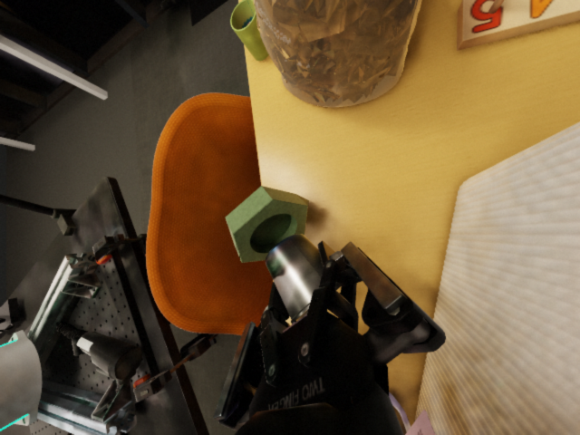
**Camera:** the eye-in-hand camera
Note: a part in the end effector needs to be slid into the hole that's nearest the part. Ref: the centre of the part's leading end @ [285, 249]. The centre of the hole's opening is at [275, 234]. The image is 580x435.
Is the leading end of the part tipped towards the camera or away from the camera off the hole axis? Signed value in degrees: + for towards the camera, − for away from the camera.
10
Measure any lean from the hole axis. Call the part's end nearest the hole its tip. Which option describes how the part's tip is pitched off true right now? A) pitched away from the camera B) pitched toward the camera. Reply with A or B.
B
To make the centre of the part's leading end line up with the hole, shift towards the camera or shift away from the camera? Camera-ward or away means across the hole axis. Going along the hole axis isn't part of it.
towards
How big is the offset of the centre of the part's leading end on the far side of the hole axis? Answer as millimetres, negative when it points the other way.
18.7
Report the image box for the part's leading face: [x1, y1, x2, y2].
[264, 232, 304, 264]
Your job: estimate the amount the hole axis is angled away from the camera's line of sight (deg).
53°
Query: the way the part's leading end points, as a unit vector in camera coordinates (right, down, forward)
[-0.55, -0.68, 0.48]
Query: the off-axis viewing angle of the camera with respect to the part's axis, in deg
69°
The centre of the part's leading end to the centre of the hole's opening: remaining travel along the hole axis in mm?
10.7 mm
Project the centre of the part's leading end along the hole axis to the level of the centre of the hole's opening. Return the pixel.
[280, 242]
